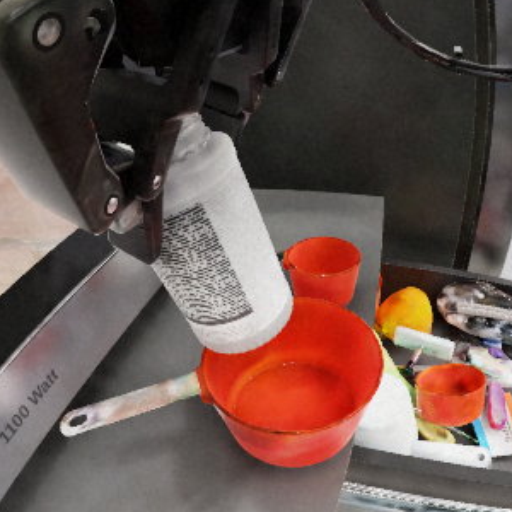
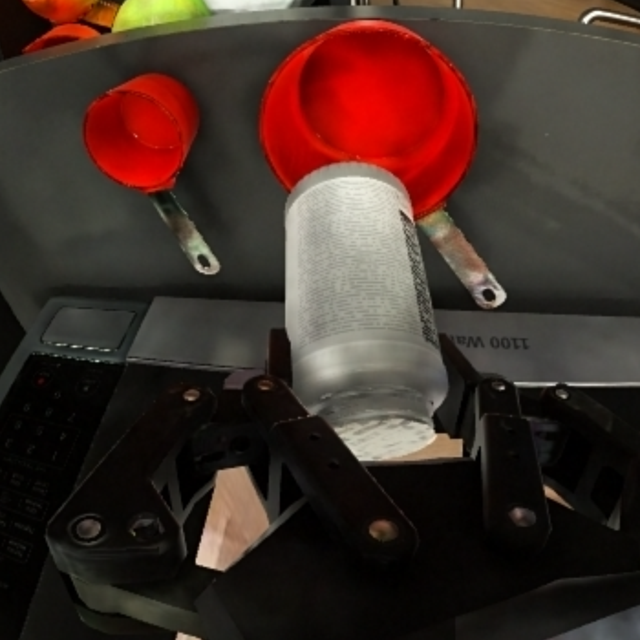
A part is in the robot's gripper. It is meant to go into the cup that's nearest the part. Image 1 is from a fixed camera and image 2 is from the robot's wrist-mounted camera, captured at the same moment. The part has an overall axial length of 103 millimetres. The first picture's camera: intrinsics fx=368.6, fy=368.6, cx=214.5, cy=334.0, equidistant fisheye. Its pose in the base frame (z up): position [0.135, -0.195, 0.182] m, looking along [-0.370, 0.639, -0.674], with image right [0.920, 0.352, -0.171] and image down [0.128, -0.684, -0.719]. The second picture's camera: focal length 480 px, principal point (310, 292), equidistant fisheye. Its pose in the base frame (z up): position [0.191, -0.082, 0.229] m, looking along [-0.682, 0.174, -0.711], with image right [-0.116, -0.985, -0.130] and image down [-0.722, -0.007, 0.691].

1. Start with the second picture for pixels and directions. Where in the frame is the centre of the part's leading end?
(347, 205)
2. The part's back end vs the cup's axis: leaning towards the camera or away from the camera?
away
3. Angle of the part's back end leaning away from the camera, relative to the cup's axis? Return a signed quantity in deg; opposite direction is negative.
9.7
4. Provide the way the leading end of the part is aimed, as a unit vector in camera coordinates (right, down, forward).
[-0.03, -0.81, 0.59]
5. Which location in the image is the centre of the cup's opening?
(368, 136)
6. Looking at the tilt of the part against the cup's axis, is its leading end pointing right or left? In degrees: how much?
left, 9.2 degrees
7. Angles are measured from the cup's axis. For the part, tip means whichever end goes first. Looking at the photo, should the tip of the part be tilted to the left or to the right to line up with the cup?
To the right.
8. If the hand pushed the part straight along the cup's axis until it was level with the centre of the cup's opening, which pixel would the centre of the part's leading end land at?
(349, 189)
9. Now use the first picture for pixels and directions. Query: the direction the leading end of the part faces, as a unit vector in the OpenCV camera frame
[0.39, 0.63, 0.67]
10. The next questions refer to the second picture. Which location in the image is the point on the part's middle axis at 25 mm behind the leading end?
(352, 250)
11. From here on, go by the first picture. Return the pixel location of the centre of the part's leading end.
(244, 316)
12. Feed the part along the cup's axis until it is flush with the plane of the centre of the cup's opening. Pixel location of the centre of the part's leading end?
(247, 334)
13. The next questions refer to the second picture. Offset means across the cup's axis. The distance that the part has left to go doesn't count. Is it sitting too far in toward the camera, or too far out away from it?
Too far out away from it
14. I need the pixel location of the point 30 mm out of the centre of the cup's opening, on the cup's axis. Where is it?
(365, 171)
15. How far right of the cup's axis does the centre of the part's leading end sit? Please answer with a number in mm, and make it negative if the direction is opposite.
-6
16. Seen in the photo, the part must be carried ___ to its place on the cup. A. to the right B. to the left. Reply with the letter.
A
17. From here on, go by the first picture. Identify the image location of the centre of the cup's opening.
(290, 354)
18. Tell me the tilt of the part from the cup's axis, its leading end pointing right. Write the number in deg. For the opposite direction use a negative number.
12.8
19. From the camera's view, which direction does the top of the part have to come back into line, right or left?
Right
